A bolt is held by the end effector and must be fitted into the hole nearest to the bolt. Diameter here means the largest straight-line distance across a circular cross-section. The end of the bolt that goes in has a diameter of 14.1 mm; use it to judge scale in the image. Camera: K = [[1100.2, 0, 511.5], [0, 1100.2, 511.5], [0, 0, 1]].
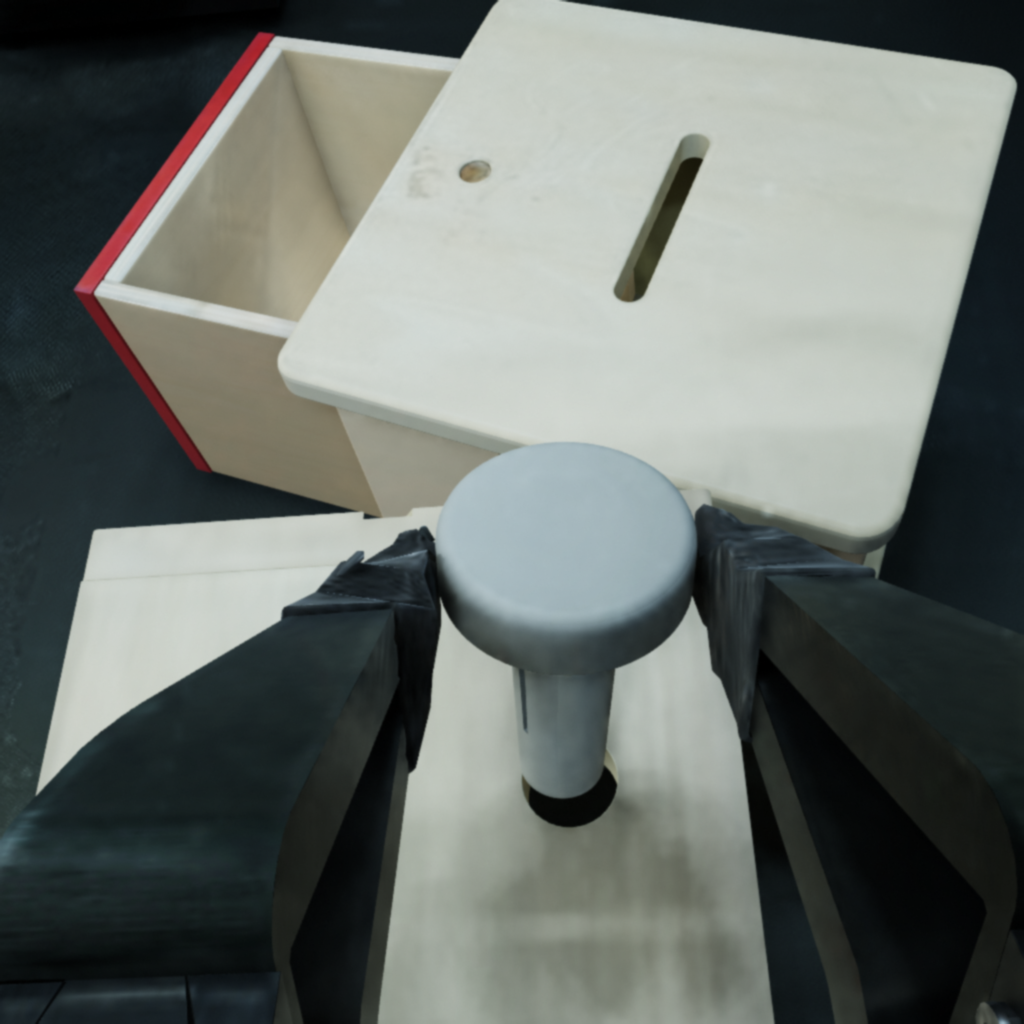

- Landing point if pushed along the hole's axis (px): (566, 780)
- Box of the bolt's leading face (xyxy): [519, 726, 604, 799]
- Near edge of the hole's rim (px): (580, 825)
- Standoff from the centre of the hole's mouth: 10 mm
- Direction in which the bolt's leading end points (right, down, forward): [0.02, 0.71, 0.71]
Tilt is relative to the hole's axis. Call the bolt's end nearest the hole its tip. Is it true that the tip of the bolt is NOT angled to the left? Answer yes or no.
no
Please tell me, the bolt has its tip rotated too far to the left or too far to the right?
Too far to the left.
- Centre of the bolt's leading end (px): (561, 762)
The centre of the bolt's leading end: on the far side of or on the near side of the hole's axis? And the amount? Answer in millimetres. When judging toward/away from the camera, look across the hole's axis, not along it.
0 mm
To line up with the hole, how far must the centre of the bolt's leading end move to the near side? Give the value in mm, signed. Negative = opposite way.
0
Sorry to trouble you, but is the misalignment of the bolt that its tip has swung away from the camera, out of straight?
No
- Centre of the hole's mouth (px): (569, 778)
